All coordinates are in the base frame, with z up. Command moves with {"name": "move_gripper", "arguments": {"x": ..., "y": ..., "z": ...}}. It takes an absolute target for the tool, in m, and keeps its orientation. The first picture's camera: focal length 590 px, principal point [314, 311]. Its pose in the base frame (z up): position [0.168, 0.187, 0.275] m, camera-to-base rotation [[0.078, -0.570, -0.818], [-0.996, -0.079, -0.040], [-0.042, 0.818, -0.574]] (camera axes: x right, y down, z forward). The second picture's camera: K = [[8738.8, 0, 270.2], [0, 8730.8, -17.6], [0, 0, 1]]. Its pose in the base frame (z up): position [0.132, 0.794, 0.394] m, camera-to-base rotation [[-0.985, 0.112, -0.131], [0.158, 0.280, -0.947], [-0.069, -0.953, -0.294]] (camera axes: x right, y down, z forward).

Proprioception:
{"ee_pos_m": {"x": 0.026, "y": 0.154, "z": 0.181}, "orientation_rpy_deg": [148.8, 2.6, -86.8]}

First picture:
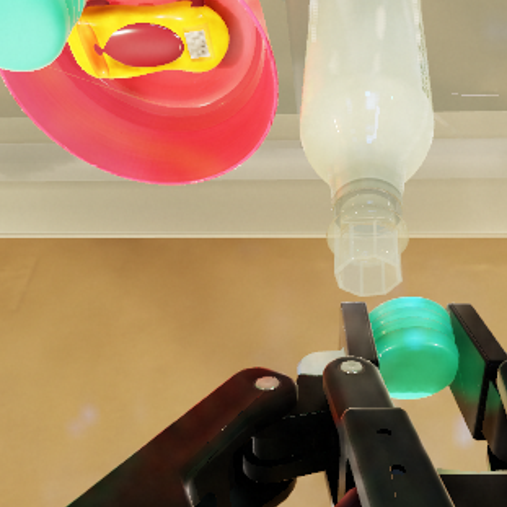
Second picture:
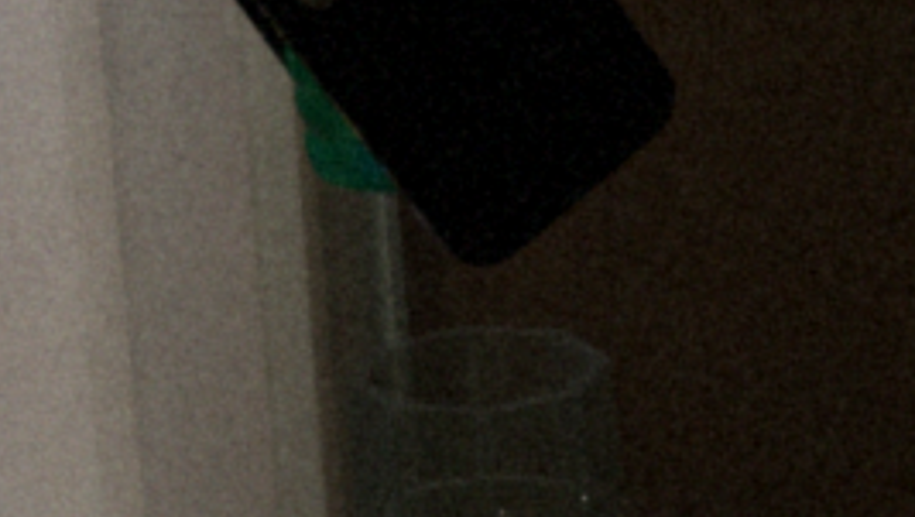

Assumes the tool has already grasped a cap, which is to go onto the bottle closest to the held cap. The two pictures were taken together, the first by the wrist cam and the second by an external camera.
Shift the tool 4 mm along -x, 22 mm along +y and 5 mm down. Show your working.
Now at {"x": 0.026, "y": 0.154, "z": 0.181}
Move by {"x": -0.004, "y": 0.022, "z": -0.005}
x: 0.026 - 0.004 = 0.022
y: 0.154 + 0.022 = 0.176
z: 0.181 - 0.005 = 0.176
Answer: {"name": "move_gripper", "arguments": {"x": 0.022, "y": 0.176, "z": 0.176}}
